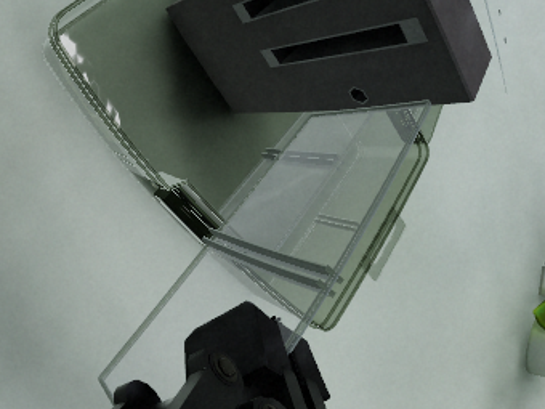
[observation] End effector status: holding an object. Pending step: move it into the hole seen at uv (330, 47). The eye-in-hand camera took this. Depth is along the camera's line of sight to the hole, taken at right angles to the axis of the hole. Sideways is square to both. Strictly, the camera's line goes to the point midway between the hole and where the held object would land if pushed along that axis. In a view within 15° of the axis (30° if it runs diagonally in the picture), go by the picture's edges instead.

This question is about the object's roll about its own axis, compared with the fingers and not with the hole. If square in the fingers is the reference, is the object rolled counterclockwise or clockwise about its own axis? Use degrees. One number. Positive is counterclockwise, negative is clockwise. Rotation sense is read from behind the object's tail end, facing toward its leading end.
0
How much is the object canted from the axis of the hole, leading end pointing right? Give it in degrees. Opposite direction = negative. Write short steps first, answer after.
Leading end at (364, 109)
50 mm back along its center line: (270, 244)
If it were straight, that would be at (267, 242)
The difference has a component of 3.8 px right
At about 4.15 px/mm, that's 3.8 / 4.15 = 0.9 mm
Its tail end leans asin(0.9 / 50) = 1° that way, so its leading end points left
Answer: -1
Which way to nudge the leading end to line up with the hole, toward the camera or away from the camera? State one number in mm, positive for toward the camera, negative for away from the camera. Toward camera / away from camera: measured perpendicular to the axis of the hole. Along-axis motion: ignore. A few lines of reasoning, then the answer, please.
Leading end at (364, 109), hole at (330, 47)
Gap along the axis ≈ 5.3 mm
Pushed straight in, it lands at (371, 98)
Its miss has a component of 14.2 px away from the camera
Scale that way ≈ 2.08 px/mm
Offset = 14.2 / 2.08 = 6.8 mm
Answer: 6.8
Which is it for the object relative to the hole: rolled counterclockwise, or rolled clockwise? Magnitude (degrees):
3° counterclockwise
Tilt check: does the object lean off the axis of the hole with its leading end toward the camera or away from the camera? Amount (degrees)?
0°
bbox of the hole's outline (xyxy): [270, 23, 408, 64]
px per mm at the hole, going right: 3.3
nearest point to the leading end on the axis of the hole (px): (320, 57)
